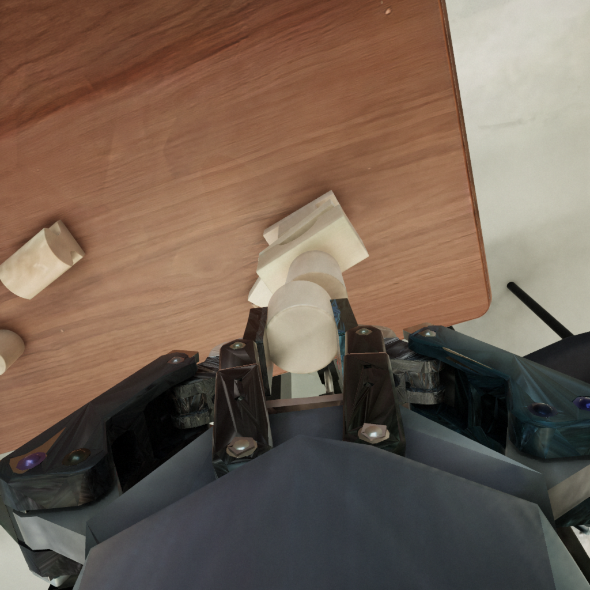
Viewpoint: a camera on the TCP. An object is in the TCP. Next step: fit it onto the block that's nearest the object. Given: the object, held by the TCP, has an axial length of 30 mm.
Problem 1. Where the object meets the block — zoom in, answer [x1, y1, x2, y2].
[240, 230, 390, 380]
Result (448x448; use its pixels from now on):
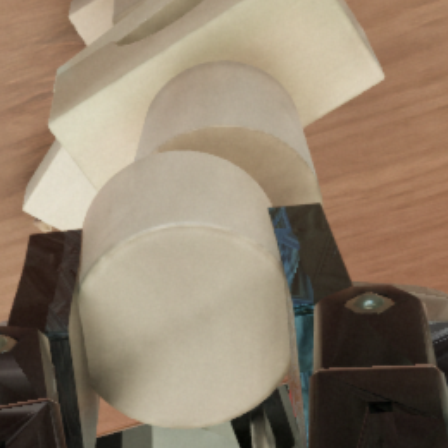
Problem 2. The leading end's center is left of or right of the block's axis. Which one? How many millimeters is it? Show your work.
Leading end at x=179, y=242, block at x=222, y=218
Gap along the axis ≈ 13.3 mm
Pushed straight on, it lands at x=177, y=203
Its miss has a component of 43.8 px left
Scale that way ≈ 6.47 px/mm
Offset = 43.8 / 6.47 = 6.8 mm
Answer: left, 6.8 mm
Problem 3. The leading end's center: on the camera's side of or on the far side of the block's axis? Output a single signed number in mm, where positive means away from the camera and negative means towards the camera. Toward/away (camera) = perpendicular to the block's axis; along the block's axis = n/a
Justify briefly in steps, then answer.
Leading end at x=179, y=242, block at x=222, y=218
Gap along the axis ≈ 13.3 mm
Pushed straight on, it lands at x=177, y=203
Its miss has a component of 19.4 px towards the camera
Scale that way ≈ 5.79 px/mm
Offset = 19.4 / 5.79 = 3.4 mm
Answer: -3.4
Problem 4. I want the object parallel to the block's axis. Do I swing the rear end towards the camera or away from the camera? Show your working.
Leading end at x=179, y=242
30 mm back along its center line: x=186, y=331
If it were straight, that would be at x=185, y=353
The difference has a component of 21.6 px towards the camera
At about 6.87 px/mm, that's 21.6 / 6.87 = 3.1 mm
Its rear end leans asin(3.1 / 30) = 6° that way, so its leading end points away from the camera
Answer: away
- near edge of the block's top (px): x=215, y=125
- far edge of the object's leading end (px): x=188, y=332
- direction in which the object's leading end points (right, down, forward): [-0.02, -0.33, 0.94]
